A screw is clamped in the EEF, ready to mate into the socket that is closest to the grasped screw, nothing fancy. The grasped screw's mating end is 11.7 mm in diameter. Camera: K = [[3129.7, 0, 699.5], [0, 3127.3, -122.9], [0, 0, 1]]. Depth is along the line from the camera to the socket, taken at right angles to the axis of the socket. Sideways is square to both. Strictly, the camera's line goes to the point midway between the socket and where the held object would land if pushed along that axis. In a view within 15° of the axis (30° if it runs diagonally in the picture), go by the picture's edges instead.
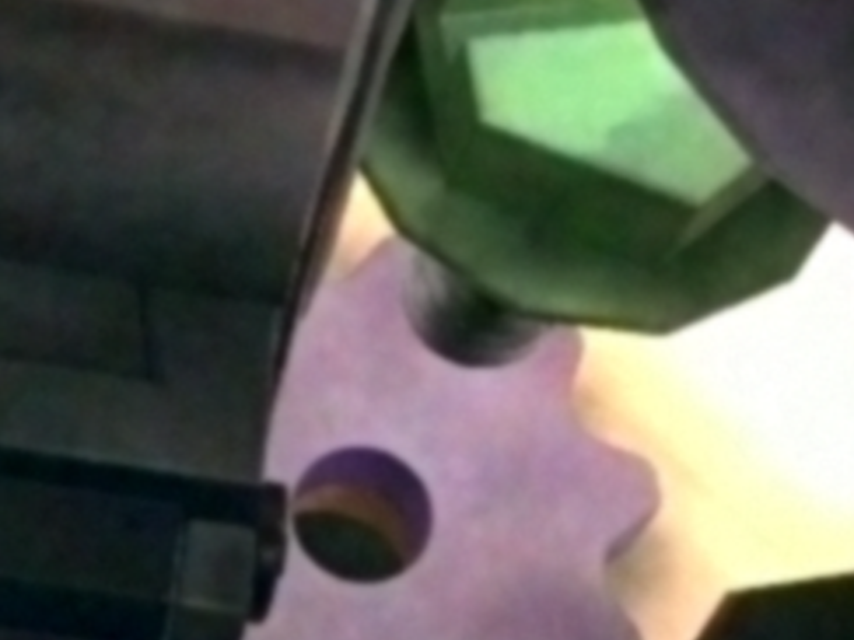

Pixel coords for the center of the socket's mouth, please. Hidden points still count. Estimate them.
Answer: (362, 513)
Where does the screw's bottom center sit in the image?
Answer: (469, 299)
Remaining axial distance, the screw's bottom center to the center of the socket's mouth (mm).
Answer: 34.8 mm
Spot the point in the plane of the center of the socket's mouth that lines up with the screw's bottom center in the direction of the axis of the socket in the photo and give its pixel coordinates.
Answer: (381, 470)
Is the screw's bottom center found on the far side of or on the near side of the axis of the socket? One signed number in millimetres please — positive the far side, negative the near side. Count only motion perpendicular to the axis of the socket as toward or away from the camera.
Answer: 4.2
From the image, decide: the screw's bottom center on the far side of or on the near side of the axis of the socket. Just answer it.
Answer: Far side
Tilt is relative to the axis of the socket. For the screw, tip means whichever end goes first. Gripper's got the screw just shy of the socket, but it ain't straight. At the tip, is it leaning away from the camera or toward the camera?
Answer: Away
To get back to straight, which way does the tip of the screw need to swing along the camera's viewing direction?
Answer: Toward the camera
